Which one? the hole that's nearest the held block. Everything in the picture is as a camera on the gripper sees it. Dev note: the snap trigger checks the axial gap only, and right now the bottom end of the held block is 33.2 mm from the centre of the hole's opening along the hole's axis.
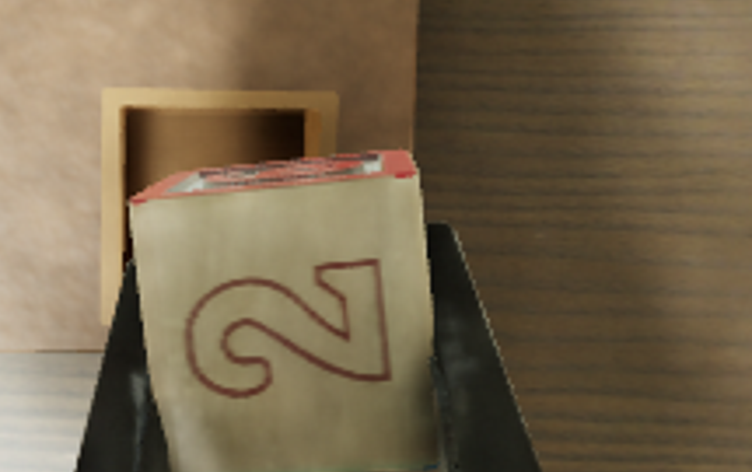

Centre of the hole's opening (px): (218, 209)
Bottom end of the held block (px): (302, 277)
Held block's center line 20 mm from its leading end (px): (291, 312)
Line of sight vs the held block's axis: 12 degrees
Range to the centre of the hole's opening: 16.9 cm
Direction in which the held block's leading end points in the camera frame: [0.13, -0.11, 0.99]
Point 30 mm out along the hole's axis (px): (229, 236)
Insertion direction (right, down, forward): [-0.05, -0.09, 0.99]
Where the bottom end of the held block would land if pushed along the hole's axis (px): (276, 239)
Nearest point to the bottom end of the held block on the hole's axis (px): (230, 239)
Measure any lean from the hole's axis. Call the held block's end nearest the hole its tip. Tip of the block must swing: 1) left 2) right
1
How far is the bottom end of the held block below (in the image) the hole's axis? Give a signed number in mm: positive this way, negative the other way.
4.9
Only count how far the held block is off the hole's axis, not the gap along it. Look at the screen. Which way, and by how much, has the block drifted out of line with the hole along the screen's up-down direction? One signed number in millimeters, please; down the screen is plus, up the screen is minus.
+4.9 mm
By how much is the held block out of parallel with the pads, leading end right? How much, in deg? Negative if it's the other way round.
0
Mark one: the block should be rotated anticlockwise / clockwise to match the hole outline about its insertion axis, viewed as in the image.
clockwise
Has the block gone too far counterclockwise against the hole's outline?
Yes
